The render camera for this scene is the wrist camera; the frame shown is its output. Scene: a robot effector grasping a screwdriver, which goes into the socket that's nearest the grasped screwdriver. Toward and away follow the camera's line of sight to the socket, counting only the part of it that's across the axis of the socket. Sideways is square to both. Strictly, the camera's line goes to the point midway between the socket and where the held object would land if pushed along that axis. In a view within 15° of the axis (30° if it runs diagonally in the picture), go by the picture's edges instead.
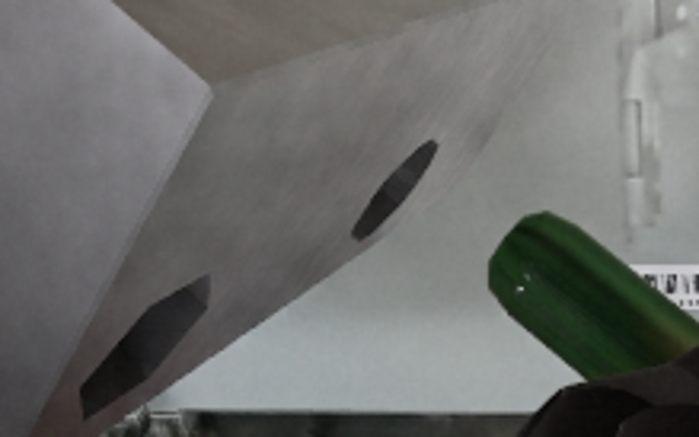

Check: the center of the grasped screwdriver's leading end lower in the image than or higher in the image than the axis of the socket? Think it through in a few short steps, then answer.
Leading end at (503, 237), socket at (396, 190)
Gap along the axis ≈ 19.0 mm
Pushed straight in, it lands at (414, 162)
Its miss has a component of 32.7 px toward the top of the picture
Scale that way ≈ 6.21 px/mm
Offset = 32.7 / 6.21 = 5.3 mm
=> higher
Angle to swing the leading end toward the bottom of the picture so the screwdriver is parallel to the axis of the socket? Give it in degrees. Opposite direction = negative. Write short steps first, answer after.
Leading end at (503, 237)
20 mm back along its center line: (604, 319)
If it were straight, that would be at (603, 320)
The difference has a component of 0.9 px toward the top of the picture
At about 6.58 px/mm, that's 0.9 / 6.58 = 0.1 mm
Its tail end leans asin(0.1 / 20) = 0° that way
=> 0
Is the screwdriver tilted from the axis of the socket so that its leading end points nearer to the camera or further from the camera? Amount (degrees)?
2° nearer
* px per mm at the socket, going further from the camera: 1.3
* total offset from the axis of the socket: 6.0 mm
